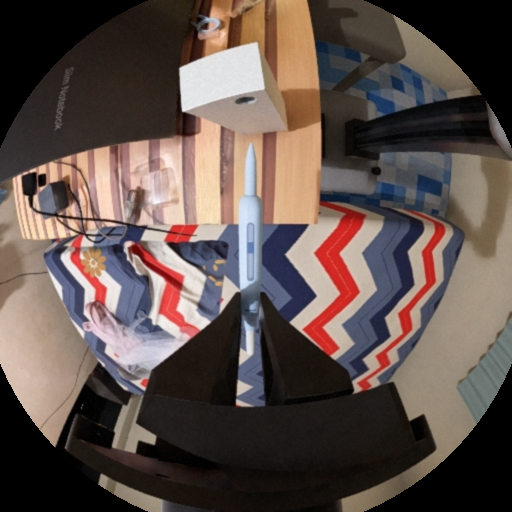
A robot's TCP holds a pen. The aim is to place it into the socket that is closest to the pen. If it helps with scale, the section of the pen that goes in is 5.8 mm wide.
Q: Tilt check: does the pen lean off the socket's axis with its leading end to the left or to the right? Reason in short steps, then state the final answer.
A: Leading end at (251, 143)
50 mm back along its center line: (250, 239)
If it were straight, that would be at (261, 236)
The difference has a component of 11.2 px to the left
At about 1.87 px/mm, that's 11.2 / 1.87 = 6.0 mm
Its tail end leans asin(6.0 / 50) = 7° that way, so its leading end points to the right
So: Right
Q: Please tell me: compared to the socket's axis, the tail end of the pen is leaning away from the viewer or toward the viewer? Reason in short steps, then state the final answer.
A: Leading end at (251, 143)
50 mm back along its center line: (250, 239)
If it were straight, that would be at (261, 236)
The difference has a component of 2.3 px toward the viewer
At about 0.61 px/mm, that's 2.3 / 0.61 = 3.8 mm
Its tail end leans asin(3.8 / 50) = 4° that way, so its leading end points away from the viewer
So: Toward
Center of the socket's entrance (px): (245, 100)
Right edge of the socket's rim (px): (257, 99)
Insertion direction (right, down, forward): [-0.11, -0.90, -0.41]
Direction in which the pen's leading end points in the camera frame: [0.01, -0.94, -0.34]
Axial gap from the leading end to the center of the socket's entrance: 24.0 mm
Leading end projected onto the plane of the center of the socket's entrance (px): (246, 100)
